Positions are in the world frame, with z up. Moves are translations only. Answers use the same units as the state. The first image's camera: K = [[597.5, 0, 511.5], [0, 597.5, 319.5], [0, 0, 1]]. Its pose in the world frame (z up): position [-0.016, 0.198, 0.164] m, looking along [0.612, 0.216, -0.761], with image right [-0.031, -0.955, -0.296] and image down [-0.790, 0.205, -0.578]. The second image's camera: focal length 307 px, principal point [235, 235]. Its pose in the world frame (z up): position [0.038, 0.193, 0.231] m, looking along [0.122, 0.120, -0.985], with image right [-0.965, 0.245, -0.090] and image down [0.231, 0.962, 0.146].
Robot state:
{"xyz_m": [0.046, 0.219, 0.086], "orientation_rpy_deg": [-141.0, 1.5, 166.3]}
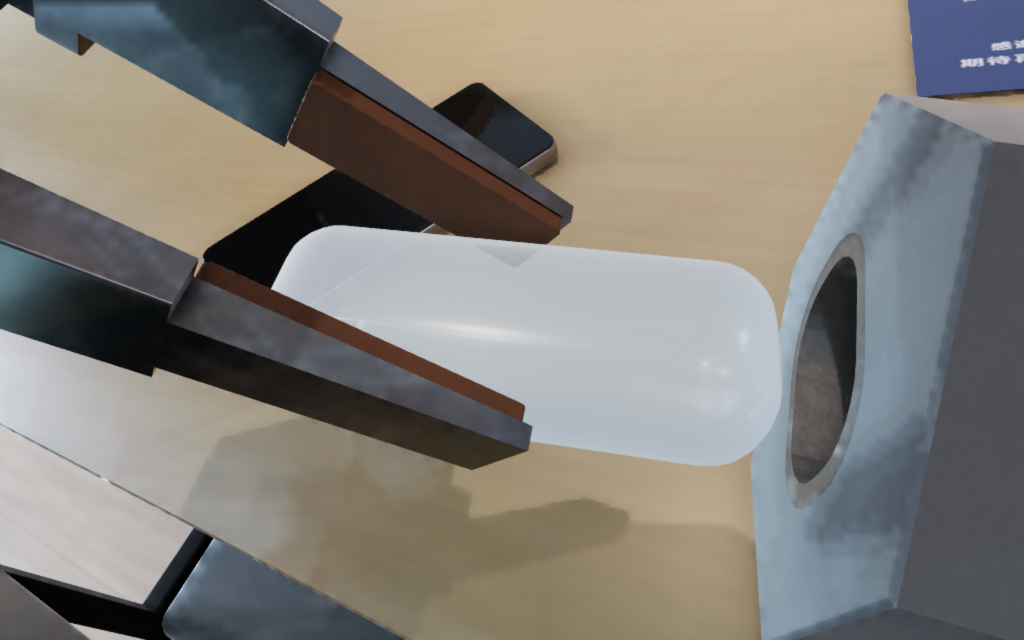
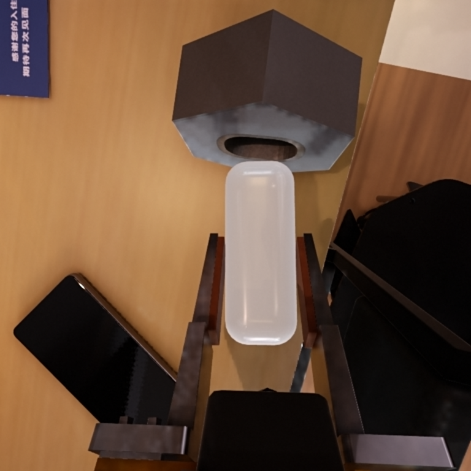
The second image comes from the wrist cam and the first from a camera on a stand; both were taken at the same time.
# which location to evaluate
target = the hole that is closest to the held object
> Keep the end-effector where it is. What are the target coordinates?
[0.046, 0.219, 0.086]
